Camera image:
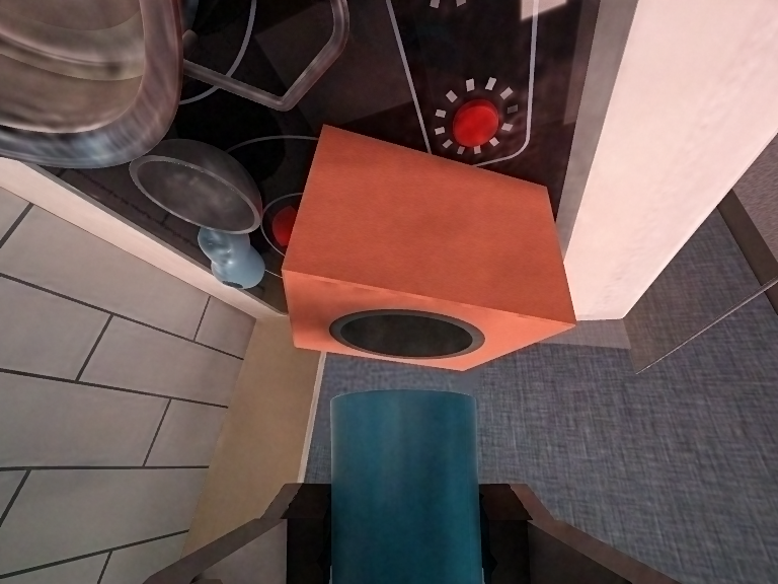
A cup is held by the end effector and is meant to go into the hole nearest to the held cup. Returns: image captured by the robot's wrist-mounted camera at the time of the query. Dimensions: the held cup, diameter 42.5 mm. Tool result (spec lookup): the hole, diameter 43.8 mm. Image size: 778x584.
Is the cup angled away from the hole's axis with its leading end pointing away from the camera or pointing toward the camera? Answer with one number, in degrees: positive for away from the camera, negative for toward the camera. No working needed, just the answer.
1

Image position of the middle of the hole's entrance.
(405, 339)

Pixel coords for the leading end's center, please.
(402, 401)

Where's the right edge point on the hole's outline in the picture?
(471, 344)

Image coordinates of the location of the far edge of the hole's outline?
(404, 356)

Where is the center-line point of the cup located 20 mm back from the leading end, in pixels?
(404, 480)

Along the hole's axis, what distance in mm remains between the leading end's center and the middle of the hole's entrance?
19.8 mm

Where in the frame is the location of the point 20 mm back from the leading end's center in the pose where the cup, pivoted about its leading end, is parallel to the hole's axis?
(398, 480)

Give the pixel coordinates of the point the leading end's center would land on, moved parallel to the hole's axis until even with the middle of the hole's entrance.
(406, 337)
